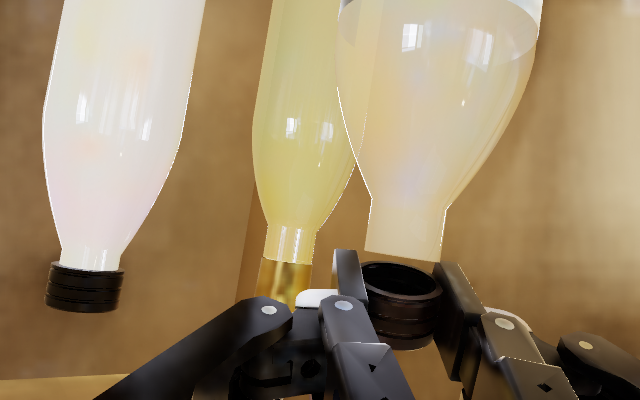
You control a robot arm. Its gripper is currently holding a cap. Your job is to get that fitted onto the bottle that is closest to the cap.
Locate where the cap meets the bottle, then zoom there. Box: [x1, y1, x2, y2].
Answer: [330, 210, 500, 380]
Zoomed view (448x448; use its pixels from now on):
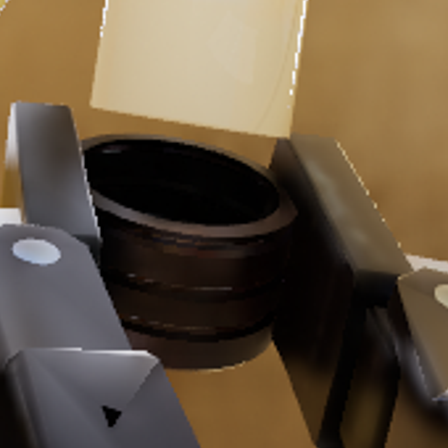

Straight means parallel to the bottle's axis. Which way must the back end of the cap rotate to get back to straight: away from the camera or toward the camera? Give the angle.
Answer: Toward the camera, 19°

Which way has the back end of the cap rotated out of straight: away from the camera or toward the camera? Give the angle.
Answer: Away from the camera, 19°

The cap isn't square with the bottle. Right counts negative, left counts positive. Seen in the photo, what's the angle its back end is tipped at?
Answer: 2°

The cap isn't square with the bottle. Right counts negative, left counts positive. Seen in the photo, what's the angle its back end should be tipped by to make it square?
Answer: -2°
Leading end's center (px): (177,179)
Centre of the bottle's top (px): (188,121)
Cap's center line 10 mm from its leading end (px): (164,252)
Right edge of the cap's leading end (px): (299,203)
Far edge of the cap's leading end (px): (184,137)
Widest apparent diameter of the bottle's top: 199 px
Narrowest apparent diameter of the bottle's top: 4 px
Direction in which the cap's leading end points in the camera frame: [0.12, -0.96, -0.26]
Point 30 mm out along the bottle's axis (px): (153,360)
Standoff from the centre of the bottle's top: 7 mm
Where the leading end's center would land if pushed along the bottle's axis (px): (185,122)
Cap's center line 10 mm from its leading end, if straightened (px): (165,260)
